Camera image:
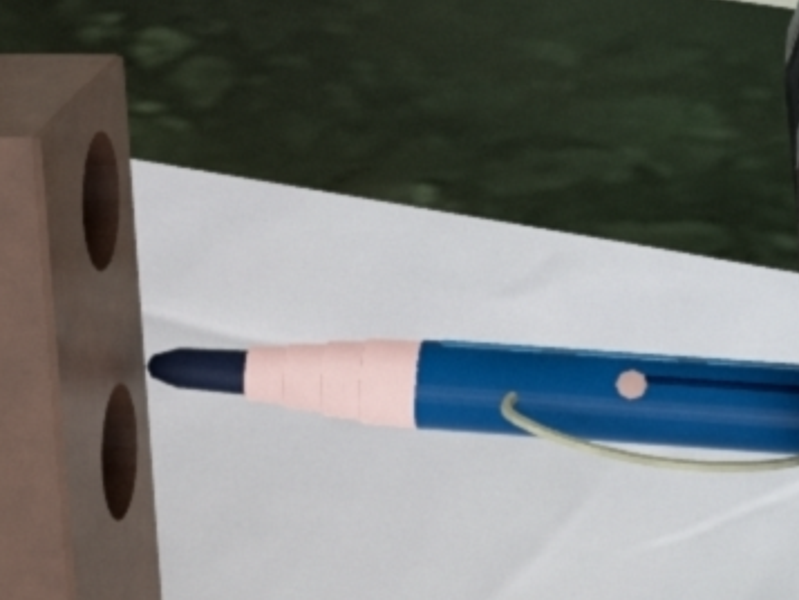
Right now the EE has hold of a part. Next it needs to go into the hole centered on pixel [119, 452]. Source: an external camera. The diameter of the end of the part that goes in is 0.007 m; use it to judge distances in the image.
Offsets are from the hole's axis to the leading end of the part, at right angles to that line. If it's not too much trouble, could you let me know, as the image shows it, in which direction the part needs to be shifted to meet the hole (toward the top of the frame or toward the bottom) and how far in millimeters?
Toward the bottom of the frame, 7 mm
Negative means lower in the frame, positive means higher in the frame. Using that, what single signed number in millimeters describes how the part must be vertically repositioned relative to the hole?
-7 mm
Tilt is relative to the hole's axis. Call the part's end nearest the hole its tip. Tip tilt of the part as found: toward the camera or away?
As found, the tip is tilted 5° toward the camera.
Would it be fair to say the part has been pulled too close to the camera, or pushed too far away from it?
pushed
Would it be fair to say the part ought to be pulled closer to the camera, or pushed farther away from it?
pulled
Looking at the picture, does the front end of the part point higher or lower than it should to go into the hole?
higher
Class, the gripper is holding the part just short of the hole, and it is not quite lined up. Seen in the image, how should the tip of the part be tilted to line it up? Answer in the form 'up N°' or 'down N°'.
down 3°
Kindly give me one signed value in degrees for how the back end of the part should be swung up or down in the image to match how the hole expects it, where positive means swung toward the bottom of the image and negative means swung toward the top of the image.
-3°
